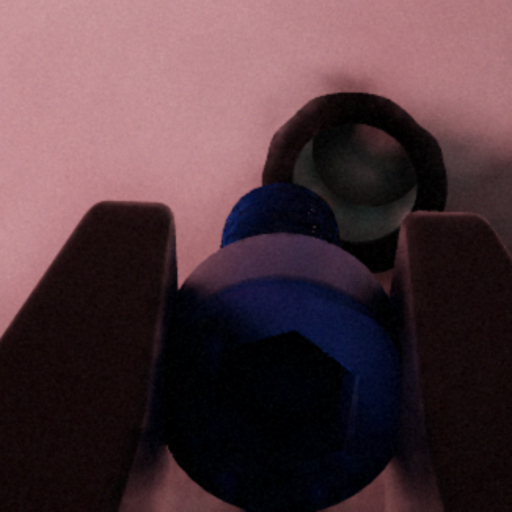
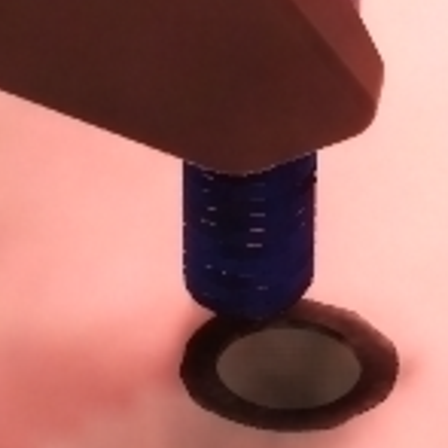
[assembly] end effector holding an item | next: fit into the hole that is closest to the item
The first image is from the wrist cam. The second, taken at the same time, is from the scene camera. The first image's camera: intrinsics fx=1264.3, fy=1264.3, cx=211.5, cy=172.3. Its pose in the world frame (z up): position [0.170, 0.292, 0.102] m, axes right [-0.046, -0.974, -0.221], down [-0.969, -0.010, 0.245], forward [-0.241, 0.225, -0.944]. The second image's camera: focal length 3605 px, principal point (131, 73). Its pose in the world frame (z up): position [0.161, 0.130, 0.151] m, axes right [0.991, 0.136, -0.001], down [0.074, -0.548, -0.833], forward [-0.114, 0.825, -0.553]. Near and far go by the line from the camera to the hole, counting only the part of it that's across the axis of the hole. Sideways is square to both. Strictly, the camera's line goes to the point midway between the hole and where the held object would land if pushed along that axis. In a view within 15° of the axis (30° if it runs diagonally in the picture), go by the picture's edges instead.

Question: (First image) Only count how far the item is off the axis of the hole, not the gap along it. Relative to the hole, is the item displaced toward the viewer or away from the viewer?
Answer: Away from the viewer
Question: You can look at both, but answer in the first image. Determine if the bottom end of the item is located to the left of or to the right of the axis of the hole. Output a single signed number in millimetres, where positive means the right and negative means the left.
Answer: -2.8
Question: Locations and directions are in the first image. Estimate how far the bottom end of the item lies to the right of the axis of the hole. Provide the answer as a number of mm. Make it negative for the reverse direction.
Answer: -2.8
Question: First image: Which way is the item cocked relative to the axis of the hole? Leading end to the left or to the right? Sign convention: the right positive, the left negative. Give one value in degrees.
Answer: -9
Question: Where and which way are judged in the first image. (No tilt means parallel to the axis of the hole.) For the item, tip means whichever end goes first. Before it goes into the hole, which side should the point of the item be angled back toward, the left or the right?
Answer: It should be angled back toward the right.
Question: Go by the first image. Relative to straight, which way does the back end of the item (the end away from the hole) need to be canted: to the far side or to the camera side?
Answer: Far side
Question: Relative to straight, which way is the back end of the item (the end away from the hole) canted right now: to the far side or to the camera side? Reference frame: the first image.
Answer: Camera side
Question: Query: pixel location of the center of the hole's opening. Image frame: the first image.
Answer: (353, 184)
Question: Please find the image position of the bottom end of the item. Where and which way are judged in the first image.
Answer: (281, 236)
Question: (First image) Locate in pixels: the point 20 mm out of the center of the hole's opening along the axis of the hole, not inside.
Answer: (312, 276)
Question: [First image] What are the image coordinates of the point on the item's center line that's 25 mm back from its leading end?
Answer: (281, 378)
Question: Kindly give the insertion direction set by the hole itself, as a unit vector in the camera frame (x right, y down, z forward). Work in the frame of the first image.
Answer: [0.22, -0.25, 0.94]
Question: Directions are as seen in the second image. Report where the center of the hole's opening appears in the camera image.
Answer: (288, 363)
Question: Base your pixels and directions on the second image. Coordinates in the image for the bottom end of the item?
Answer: (248, 274)
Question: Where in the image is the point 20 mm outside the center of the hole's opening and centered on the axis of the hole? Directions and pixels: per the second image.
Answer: (296, 88)
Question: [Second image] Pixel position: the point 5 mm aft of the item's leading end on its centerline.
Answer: (249, 217)
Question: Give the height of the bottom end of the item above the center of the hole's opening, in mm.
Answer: 2.8 mm
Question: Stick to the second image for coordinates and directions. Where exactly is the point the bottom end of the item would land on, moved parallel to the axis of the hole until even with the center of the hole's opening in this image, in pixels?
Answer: (247, 311)
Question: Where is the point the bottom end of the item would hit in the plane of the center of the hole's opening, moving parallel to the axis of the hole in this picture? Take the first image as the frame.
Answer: (287, 224)
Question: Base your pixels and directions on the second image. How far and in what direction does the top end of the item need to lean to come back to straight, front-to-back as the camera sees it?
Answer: 10° away from the camera
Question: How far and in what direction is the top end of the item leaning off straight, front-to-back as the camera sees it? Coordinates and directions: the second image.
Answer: 10° toward the camera
